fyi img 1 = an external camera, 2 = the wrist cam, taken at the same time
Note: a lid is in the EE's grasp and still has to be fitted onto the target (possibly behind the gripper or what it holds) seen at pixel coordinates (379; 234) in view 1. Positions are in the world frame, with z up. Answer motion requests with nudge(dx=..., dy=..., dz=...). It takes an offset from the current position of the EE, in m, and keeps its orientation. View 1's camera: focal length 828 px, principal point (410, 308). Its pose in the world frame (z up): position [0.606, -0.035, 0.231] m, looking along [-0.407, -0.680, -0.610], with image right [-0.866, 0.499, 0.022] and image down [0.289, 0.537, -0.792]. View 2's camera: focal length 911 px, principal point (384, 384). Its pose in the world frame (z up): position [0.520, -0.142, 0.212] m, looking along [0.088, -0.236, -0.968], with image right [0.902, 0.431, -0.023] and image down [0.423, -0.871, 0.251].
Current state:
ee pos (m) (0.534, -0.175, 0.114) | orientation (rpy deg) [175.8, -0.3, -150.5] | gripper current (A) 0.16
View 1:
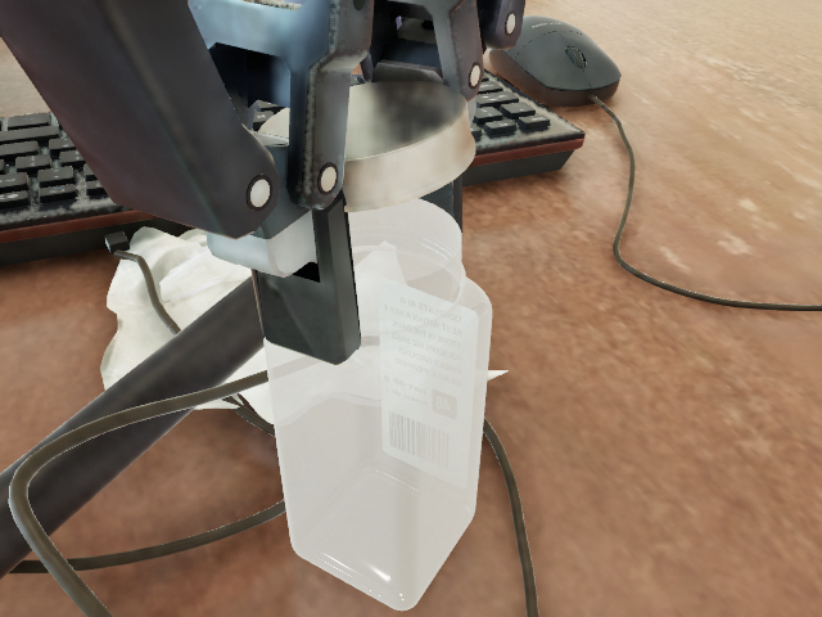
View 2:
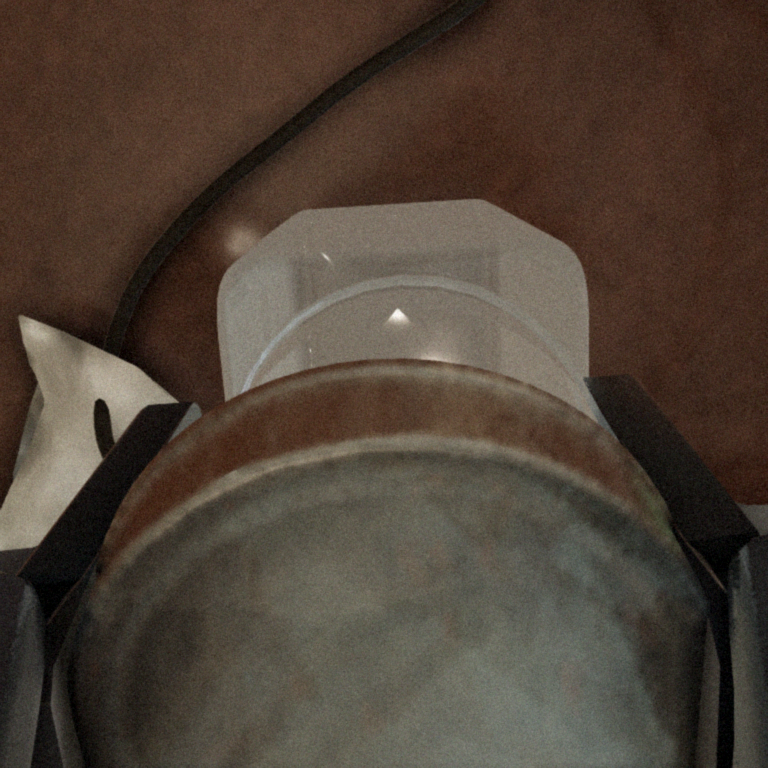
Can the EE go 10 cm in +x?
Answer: nudge(dx=0.100, dy=0.000, dz=0.000)
